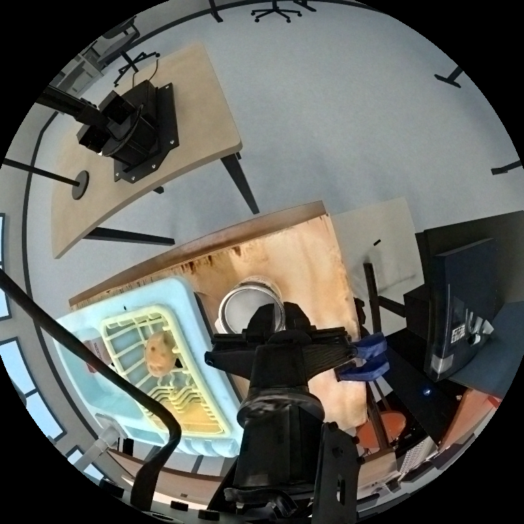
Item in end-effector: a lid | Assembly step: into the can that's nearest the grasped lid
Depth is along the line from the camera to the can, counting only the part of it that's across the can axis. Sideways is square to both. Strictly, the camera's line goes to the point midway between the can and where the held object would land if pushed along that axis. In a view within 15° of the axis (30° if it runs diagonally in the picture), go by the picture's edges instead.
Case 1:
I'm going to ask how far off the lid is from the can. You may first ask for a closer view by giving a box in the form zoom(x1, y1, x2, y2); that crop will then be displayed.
zoom(190, 260, 310, 380)
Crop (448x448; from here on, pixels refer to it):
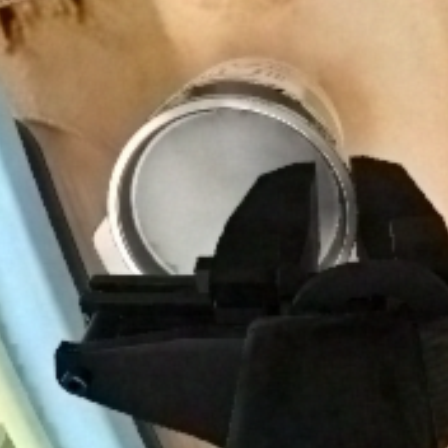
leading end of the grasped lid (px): (234, 204)
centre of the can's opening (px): (235, 186)
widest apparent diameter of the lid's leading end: 213 px
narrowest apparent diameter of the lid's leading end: 191 px
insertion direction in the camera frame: [0.08, -0.03, 1.00]
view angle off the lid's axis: 24 deg
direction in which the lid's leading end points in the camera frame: [0.08, -0.12, 0.99]
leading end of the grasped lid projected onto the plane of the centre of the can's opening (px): (240, 191)
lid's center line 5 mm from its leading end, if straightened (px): (231, 210)
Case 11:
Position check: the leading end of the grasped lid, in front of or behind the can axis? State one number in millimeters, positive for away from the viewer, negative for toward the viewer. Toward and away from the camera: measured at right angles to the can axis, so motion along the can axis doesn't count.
1
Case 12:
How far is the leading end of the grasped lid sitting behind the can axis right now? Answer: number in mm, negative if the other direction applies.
1
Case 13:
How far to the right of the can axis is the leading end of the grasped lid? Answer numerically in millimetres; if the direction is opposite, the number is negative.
2
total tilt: 5 deg
